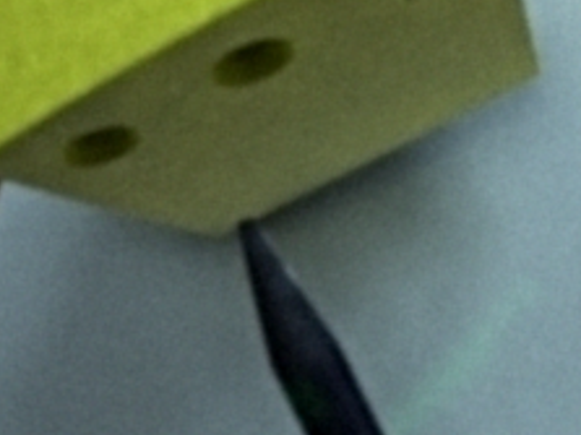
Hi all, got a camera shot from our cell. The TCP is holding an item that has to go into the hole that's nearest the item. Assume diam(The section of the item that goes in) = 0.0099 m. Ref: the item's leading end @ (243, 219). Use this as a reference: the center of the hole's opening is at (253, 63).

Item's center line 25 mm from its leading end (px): (323, 393)
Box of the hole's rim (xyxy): [210, 37, 295, 87]
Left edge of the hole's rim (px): (209, 79)
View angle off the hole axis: 64 degrees
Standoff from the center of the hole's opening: 19.3 mm
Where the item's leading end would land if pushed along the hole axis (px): (197, 92)

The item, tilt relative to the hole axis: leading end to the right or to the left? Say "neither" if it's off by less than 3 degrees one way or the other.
neither

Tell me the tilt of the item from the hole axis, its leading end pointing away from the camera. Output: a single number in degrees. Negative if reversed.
-14

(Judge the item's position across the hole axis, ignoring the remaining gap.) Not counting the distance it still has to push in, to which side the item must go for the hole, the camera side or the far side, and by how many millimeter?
To the camera side, 2.6 mm.

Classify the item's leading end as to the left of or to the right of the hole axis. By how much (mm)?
Left, 8.6 mm

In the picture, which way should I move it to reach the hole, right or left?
right
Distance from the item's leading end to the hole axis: 8.9 mm
